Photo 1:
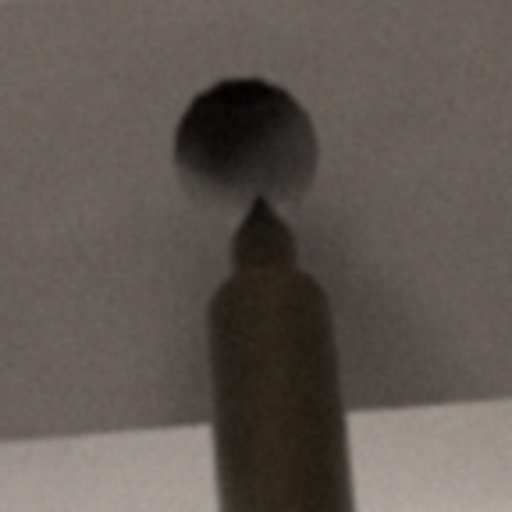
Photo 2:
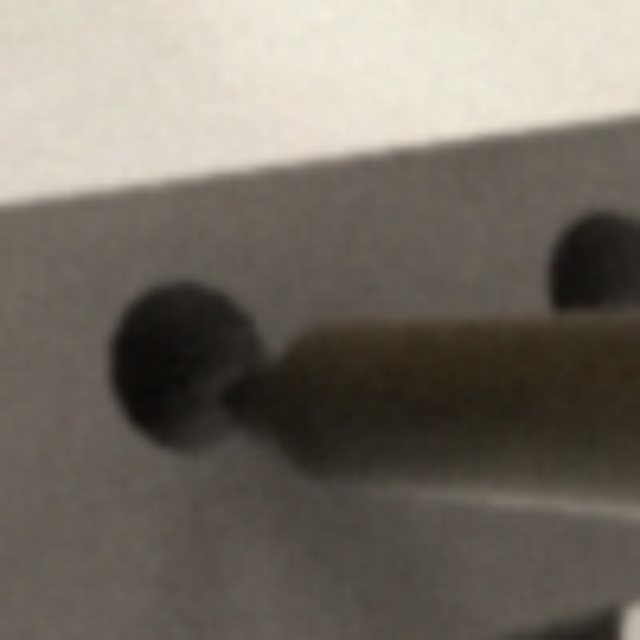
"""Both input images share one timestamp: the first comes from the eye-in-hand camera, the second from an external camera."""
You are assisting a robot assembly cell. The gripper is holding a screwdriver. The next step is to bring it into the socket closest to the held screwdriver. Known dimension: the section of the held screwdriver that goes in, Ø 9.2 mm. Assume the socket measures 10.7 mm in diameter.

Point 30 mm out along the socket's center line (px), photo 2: (445, 263)
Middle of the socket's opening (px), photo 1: (246, 154)
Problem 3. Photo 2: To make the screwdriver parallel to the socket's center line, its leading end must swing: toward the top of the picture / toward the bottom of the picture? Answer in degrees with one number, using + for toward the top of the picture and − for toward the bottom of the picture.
-10
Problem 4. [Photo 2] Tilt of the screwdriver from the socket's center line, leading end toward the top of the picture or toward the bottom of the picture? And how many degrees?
10 deg up
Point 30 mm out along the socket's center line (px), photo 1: (268, 350)
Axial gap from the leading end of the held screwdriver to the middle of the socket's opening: 1.3 mm
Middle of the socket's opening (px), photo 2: (190, 368)
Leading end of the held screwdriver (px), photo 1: (259, 192)
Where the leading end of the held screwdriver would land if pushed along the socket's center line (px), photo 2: (209, 402)
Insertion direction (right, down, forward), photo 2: [-0.48, 0.19, 0.86]
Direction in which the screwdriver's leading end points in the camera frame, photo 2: [-0.50, 0.01, 0.87]
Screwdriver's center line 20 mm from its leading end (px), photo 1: (274, 369)
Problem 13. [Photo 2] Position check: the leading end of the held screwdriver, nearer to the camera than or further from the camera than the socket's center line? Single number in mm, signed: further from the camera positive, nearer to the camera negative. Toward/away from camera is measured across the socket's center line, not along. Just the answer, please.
0.3
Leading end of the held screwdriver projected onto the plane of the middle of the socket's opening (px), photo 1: (258, 185)
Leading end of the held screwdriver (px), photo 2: (218, 399)
